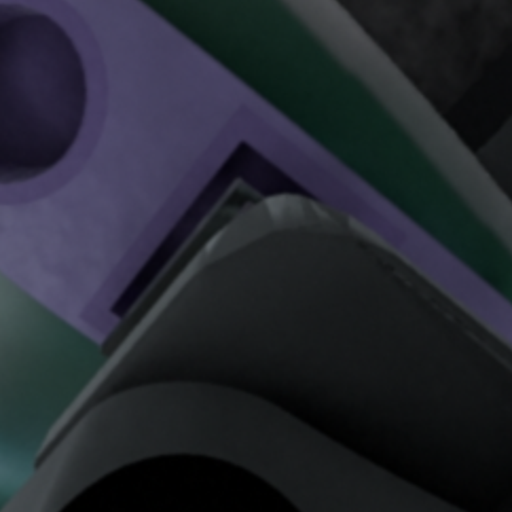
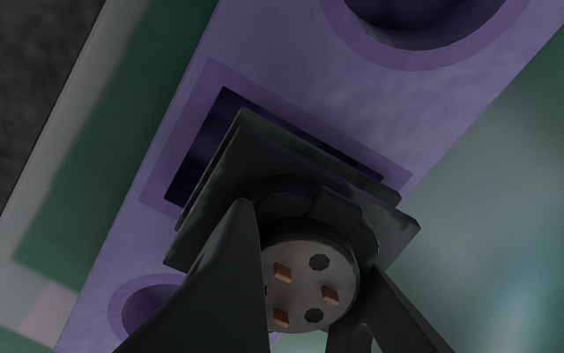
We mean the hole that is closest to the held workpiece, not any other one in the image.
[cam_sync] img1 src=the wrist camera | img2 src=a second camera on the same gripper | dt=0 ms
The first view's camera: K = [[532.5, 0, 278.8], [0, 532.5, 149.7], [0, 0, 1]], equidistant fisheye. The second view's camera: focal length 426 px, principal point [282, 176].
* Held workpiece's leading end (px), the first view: [235, 312]
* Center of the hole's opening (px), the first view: [243, 280]
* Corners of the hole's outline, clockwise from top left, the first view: [242, 139], [377, 245], [245, 397], [108, 310]
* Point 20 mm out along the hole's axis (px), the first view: [249, 315]
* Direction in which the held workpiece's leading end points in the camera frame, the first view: [-0.21, -0.24, 0.95]
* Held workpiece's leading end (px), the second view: [286, 207]
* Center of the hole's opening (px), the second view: [270, 187]
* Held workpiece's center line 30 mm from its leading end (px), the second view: [294, 273]
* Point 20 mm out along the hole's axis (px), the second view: [265, 228]
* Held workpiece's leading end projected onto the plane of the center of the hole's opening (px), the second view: [287, 192]
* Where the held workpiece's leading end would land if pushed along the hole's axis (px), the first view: [233, 299]
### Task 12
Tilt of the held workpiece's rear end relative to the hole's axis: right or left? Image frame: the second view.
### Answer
Right
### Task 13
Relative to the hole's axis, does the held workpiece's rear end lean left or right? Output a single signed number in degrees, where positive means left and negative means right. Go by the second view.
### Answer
-5
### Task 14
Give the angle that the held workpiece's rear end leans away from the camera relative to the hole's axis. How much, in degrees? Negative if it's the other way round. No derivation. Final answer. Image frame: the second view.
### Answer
-6
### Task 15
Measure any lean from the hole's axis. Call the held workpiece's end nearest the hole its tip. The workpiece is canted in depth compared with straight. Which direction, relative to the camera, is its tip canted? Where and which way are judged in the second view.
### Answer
Away from the camera
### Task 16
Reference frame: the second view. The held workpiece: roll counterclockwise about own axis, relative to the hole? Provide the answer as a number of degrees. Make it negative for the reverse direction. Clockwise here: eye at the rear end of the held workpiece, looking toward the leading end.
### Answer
-1
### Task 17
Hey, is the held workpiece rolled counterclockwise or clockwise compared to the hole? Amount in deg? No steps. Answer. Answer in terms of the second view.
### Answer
Clockwise, 1°
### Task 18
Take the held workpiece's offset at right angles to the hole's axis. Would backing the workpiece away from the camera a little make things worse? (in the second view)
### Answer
Yes
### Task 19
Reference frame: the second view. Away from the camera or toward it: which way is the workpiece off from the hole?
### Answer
away
